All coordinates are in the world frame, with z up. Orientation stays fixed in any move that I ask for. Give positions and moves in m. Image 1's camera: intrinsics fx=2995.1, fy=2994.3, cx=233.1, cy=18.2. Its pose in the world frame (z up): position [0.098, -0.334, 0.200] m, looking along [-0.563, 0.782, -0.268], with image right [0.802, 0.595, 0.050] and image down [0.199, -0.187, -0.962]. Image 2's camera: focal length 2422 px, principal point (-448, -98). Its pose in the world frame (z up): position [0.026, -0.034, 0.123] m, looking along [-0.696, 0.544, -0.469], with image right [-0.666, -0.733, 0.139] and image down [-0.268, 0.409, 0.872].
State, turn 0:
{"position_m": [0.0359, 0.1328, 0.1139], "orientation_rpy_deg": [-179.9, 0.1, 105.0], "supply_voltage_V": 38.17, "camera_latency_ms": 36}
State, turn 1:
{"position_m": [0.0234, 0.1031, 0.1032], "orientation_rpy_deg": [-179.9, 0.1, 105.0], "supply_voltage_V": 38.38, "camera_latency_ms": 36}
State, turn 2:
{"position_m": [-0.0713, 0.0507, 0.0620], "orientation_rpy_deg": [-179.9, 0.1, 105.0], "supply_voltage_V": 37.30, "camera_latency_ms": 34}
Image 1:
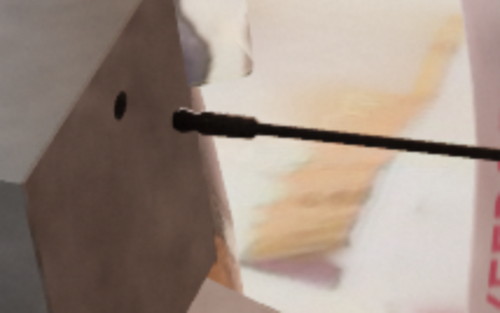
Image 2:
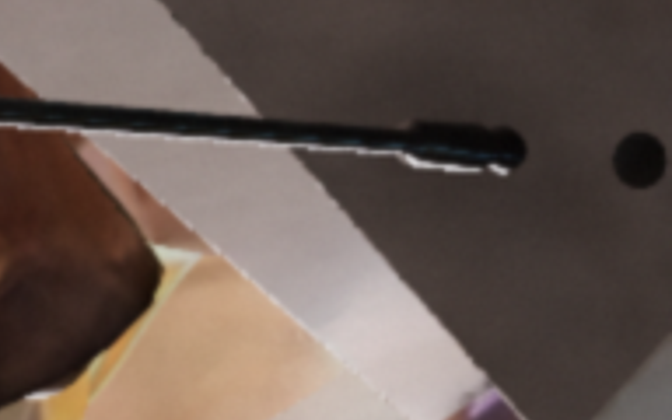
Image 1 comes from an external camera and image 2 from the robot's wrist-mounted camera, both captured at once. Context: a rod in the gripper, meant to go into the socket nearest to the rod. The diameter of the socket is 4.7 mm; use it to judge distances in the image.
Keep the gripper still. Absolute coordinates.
[-0.0713, 0.0507, 0.0620]
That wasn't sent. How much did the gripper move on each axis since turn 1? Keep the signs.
[-0.0947, -0.0524, -0.0412]
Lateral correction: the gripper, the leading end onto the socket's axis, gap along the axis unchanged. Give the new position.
[-0.0697, 0.0444, 0.0649]
